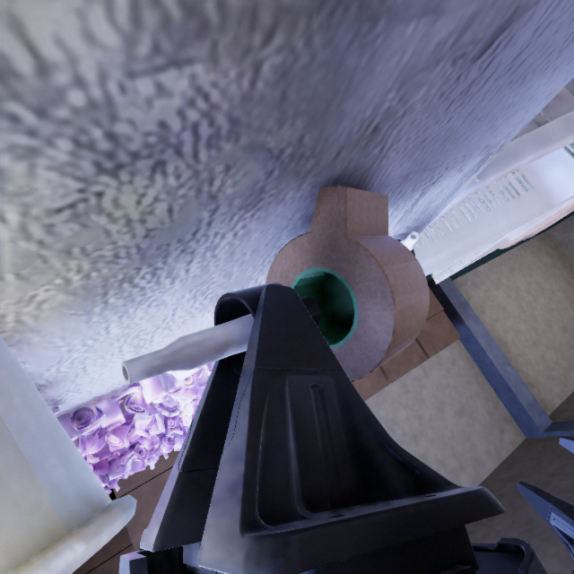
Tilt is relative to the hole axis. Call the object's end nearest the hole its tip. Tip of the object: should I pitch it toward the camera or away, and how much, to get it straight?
Away, 11°
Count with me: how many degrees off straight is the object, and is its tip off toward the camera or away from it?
11 degrees, toward the camera.
